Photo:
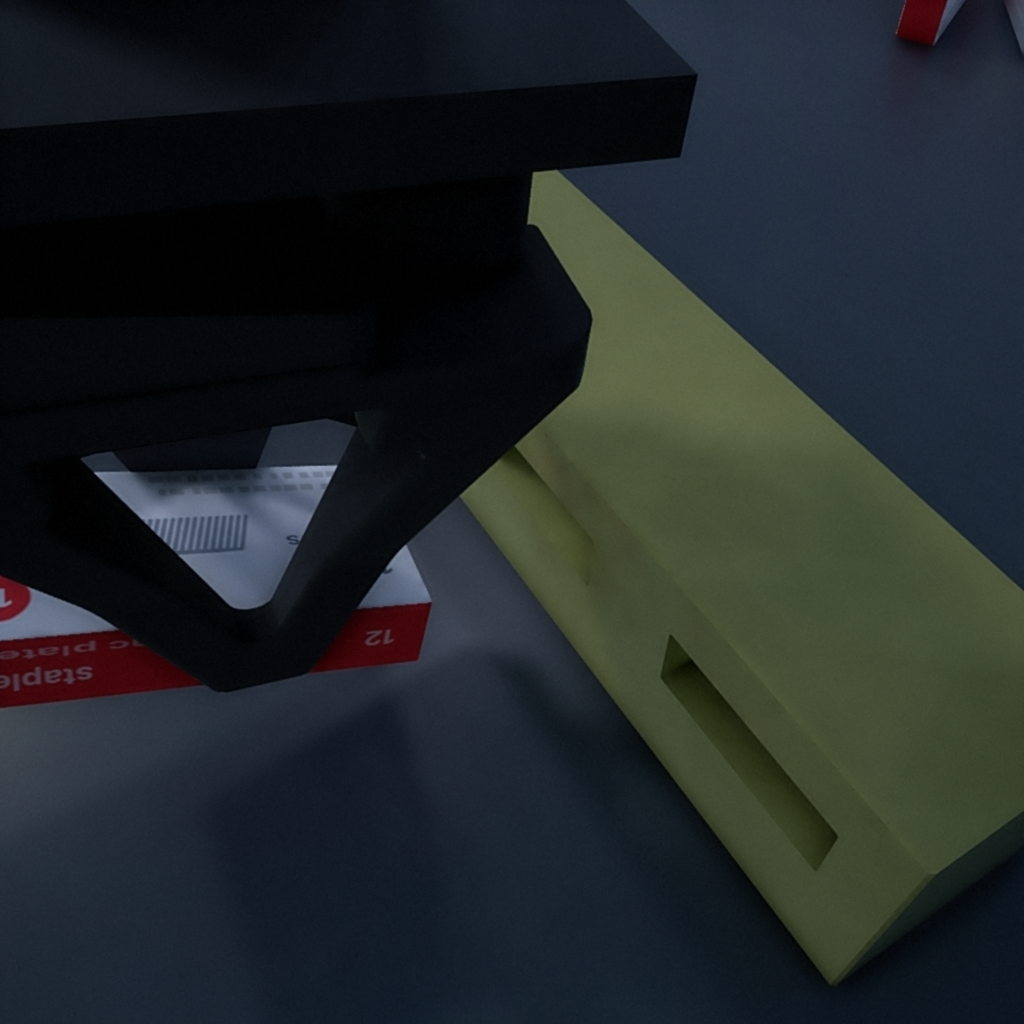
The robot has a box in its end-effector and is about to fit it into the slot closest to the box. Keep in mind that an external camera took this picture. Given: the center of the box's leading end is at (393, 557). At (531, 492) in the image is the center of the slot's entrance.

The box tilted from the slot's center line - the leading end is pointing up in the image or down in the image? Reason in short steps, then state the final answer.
Leading end at (393, 557)
30 mm back along its center line: (207, 570)
If it were straight, that would be at (223, 638)
The difference has a component of 67.9 px up in the image
At about 6.44 px/mm, that's 67.9 / 6.44 = 10.5 mm
Its rear end leans asin(10.5 / 30) = 20° that way, so its leading end points down in the image
So: Down
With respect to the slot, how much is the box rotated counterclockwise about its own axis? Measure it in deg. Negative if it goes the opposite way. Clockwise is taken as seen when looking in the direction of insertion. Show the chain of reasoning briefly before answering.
Across its leading end, its midline runs from (387, 586) to (399, 527)
Matched to the slot, that would run from (385, 582) to (401, 531)
So it's rolled about 8° counterclockwise
So: 8
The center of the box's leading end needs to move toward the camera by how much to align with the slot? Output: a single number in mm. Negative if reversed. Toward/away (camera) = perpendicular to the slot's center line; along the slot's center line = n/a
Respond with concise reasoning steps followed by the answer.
Leading end at (393, 557), slot at (531, 492)
Gap along the axis ≈ 27.2 mm
Pushed straight in, it lands at (531, 491)
Its miss has a component of 0.4 px toward the camera
Scale that way ≈ 2.0 px/mm
Offset = 0.4 / 2.0 = 0.2 mm
So: -0.2
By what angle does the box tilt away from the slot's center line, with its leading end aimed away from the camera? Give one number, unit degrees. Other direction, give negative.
8
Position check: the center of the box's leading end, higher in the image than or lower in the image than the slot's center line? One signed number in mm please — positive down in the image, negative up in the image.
-0.1
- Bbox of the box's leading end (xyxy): [359, 463, 433, 662]
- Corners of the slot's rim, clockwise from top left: (477, 400), (593, 540), (588, 588), (479, 451)
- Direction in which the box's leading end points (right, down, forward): [0.91, -0.05, 0.42]
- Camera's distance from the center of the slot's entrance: 18.3 cm
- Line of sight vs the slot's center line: 70 deg
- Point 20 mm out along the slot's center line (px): (431, 540)
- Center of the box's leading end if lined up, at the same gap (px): (393, 558)
